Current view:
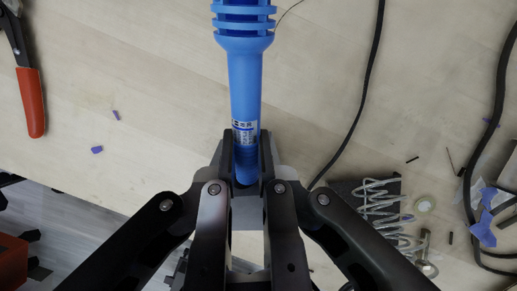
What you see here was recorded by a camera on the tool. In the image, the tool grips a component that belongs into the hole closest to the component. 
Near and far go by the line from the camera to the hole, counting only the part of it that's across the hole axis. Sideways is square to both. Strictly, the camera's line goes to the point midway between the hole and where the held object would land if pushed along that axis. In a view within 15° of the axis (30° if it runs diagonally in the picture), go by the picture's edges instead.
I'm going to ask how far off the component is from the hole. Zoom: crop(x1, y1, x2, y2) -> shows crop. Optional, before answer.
crop(180, 120, 280, 220)
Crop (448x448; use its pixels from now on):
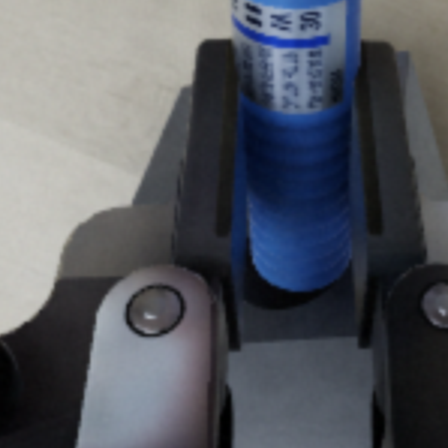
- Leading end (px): (301, 252)
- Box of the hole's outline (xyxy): [232, 209, 351, 309]
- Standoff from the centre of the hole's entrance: 3.1 mm
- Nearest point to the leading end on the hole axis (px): (285, 245)
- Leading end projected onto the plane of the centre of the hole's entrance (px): (307, 263)

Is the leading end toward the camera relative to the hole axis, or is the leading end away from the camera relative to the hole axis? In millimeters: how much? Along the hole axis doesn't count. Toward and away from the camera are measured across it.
Toward, 3.2 mm

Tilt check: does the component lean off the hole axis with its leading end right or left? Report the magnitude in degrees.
Left, 15.7°

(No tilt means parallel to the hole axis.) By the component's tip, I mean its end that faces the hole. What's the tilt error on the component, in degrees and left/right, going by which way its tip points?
15.7° left

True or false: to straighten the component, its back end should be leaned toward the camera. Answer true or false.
false

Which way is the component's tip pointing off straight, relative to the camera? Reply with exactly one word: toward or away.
away
